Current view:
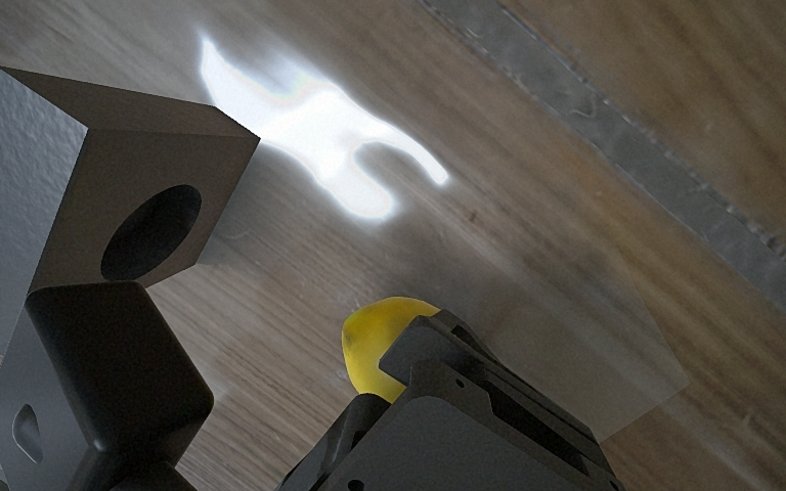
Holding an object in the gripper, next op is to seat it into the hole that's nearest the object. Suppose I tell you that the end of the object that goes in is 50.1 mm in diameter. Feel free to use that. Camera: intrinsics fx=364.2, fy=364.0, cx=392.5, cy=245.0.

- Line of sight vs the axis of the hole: 65°
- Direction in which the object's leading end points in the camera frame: [-0.83, -0.51, -0.23]
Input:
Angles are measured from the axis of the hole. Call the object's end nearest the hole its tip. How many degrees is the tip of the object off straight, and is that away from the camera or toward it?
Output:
9°, toward the camera
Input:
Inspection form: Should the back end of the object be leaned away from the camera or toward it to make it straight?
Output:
The back end should be leaned 9° toward the camera.
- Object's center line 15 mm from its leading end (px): (371, 336)
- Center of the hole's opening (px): (156, 234)
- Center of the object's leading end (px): (344, 322)
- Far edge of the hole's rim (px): (178, 246)
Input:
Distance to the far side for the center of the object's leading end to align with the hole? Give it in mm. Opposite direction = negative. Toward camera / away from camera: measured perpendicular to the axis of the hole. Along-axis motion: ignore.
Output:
-3.5
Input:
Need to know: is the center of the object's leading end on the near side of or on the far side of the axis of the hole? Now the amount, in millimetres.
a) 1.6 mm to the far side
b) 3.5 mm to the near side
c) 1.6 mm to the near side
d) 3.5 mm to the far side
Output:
d
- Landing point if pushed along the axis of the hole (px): (181, 212)
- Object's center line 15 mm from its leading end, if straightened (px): (371, 340)
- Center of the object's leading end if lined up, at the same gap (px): (328, 348)
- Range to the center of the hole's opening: 19.0 cm
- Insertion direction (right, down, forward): [-0.82, -0.57, -0.05]
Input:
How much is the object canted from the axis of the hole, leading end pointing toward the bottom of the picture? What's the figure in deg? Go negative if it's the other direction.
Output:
5
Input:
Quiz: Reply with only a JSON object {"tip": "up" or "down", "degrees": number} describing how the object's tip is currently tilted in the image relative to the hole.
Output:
{"tip": "down", "degrees": 5}
